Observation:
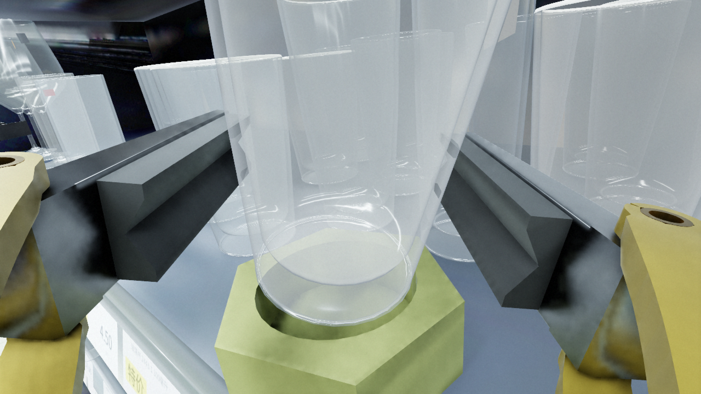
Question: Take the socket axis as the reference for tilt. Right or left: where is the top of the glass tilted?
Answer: right

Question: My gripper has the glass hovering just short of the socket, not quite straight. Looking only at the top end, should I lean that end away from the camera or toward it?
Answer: Away from the camera.

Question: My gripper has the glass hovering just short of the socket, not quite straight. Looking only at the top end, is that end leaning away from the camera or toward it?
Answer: Toward the camera.

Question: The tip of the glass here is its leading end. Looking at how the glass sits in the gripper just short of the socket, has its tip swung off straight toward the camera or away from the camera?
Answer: Its tip has swung 12° away from the camera.
